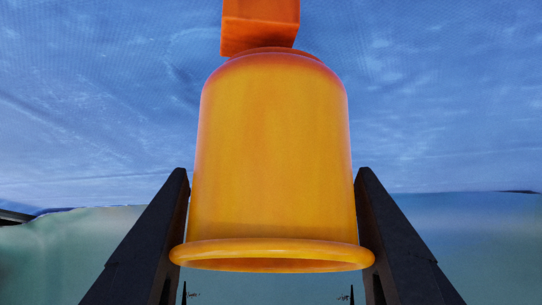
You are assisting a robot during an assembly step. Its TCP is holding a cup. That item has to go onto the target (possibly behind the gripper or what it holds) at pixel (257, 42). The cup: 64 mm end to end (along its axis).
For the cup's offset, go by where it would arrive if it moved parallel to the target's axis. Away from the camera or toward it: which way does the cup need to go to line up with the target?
toward
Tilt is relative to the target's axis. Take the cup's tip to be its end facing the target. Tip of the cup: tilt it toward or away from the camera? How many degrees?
Toward, 1.7°
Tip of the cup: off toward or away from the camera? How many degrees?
Away, 1.7°
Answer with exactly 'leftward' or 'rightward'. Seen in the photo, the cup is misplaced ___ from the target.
rightward
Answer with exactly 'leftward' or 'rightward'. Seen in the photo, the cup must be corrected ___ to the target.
leftward
